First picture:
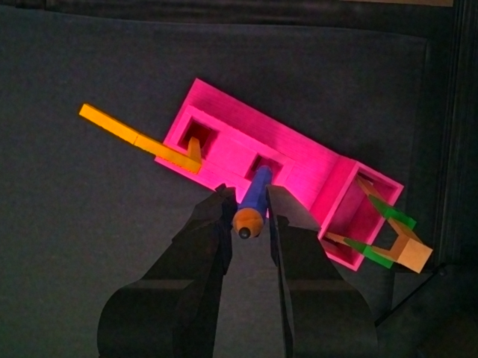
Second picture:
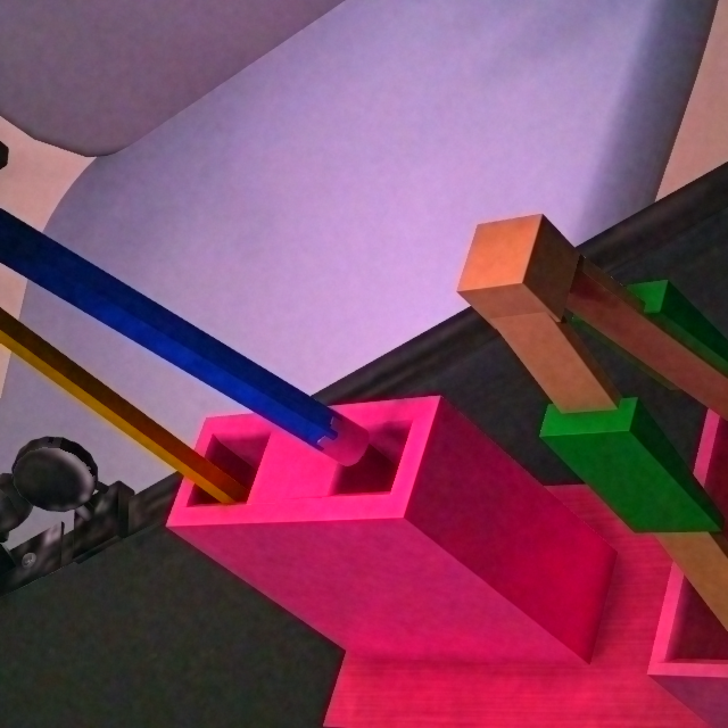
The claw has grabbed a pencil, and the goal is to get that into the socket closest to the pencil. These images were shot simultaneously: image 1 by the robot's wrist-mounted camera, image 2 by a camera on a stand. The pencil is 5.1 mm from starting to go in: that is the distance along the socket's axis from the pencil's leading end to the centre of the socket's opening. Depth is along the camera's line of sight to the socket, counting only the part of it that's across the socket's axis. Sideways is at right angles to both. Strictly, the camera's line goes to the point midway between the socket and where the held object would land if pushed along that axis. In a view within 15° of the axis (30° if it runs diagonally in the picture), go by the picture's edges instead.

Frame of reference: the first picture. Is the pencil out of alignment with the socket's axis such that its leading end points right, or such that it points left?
Right
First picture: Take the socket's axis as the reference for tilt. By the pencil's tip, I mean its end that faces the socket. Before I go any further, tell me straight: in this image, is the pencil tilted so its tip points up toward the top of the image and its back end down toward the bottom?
No
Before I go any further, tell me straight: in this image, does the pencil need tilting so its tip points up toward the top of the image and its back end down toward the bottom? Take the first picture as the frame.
Yes
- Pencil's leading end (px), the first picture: (264, 172)
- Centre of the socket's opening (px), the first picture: (263, 171)
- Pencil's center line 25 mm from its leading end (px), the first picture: (263, 176)
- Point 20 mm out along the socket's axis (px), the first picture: (267, 175)
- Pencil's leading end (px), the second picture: (357, 448)
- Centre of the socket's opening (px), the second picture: (369, 458)
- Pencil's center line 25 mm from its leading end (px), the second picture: (281, 403)
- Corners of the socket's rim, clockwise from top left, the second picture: (351, 426), (411, 421), (389, 492), (328, 495)
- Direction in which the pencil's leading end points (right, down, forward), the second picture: [0.72, 0.46, 0.52]
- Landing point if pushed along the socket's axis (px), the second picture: (369, 458)
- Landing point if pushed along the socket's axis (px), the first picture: (263, 171)
